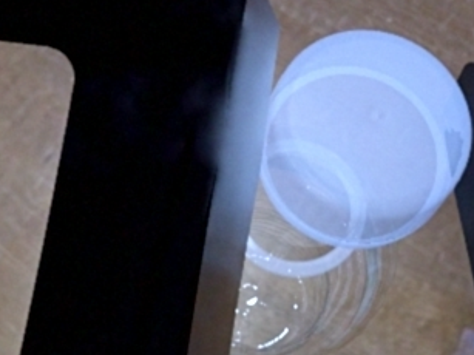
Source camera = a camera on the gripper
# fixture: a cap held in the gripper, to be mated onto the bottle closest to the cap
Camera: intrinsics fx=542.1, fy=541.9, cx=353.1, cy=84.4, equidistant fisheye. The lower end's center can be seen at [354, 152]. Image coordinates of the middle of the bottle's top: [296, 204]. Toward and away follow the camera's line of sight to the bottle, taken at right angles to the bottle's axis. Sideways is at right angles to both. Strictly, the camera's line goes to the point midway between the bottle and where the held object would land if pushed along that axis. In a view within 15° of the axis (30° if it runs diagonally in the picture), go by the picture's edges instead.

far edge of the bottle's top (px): [330, 148]
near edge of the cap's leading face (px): [306, 235]
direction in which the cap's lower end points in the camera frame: [-0.21, 0.43, 0.88]
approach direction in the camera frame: [-0.24, 0.48, 0.84]
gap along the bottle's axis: 35.0 mm
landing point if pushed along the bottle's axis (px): [312, 216]
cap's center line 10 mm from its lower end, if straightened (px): [373, 123]
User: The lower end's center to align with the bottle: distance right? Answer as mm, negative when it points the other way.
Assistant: -3.9
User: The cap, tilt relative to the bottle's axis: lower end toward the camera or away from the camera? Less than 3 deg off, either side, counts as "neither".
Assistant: away
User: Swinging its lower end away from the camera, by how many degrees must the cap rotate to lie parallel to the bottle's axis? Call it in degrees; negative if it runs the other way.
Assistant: -4
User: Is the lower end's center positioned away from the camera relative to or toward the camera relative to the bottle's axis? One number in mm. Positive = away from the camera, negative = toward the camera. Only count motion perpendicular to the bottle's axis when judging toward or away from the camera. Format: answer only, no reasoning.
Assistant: -0.5
